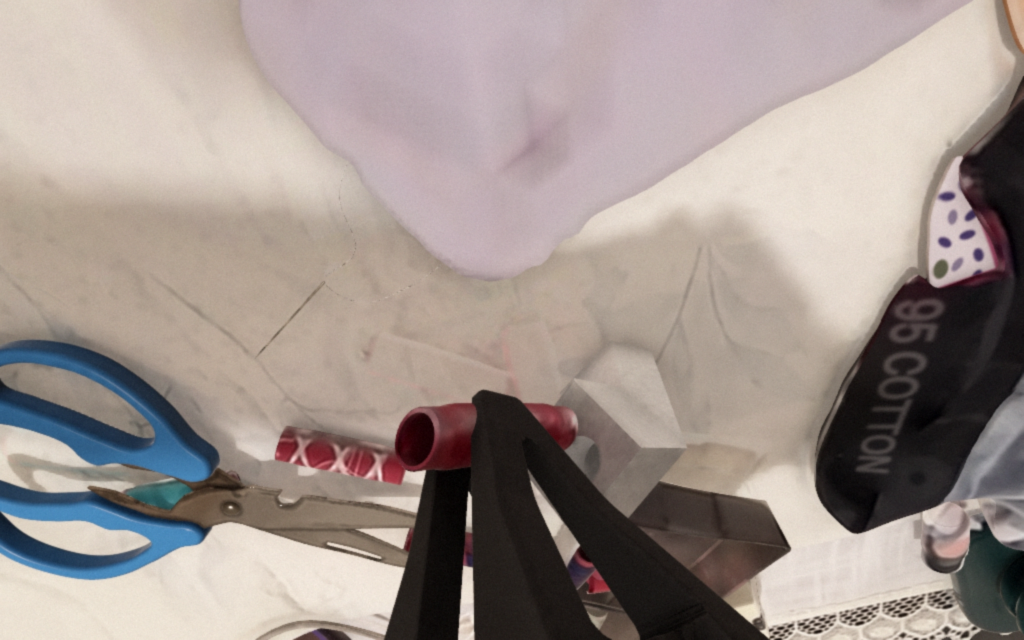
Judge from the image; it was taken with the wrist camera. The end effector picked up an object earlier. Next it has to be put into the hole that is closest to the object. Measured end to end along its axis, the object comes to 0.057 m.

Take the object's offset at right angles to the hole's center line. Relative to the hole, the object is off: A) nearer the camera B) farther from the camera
B
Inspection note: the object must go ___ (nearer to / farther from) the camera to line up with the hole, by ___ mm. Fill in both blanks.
Nearer to, 2 mm
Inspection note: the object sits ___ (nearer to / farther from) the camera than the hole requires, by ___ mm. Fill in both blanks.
Farther from, 2 mm
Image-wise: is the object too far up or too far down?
Too far up
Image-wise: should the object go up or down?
Down
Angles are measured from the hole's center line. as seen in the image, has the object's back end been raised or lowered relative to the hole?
it's been lowered.
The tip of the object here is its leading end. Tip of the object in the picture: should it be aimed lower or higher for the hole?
lower
